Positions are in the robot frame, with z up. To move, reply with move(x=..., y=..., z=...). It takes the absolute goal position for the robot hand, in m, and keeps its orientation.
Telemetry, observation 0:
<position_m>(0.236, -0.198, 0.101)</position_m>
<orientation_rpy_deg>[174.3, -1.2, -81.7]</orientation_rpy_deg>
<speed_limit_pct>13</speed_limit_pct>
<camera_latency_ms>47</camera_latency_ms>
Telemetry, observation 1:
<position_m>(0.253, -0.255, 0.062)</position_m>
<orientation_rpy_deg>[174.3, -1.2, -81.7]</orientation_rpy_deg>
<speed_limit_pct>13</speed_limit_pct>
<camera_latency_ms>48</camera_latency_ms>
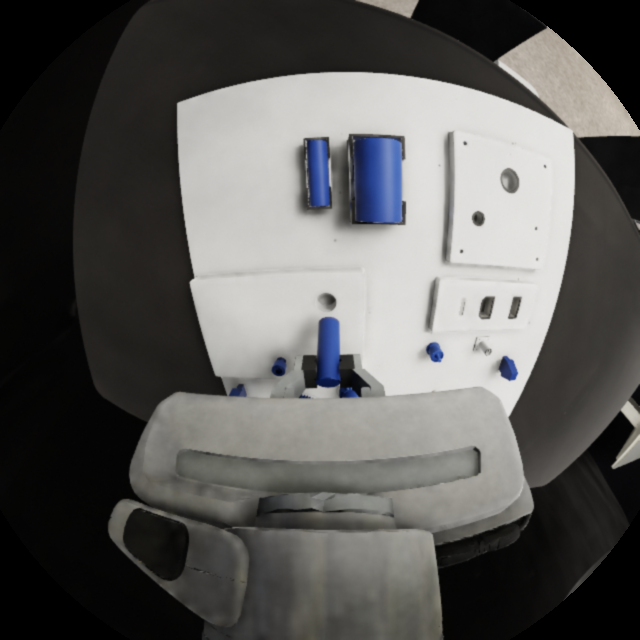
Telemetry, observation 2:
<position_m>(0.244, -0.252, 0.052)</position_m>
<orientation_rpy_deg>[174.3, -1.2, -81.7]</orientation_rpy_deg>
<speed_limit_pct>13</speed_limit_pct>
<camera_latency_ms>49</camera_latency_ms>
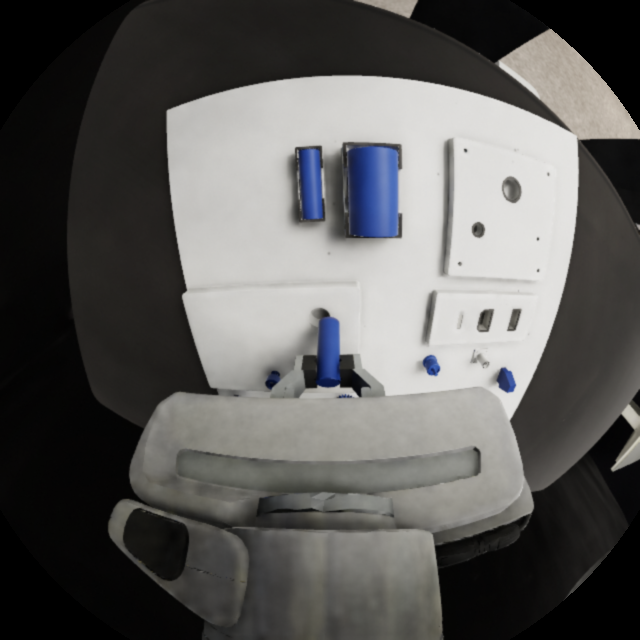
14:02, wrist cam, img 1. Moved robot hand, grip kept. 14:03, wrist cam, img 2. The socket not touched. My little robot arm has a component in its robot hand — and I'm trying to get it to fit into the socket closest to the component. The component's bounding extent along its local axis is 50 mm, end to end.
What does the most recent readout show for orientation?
[174.3, -1.2, -81.7]
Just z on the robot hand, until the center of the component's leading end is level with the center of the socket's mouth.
move(x=0.244, y=-0.252, z=0.045)
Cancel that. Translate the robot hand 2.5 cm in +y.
move(x=0.244, y=-0.227, z=0.052)
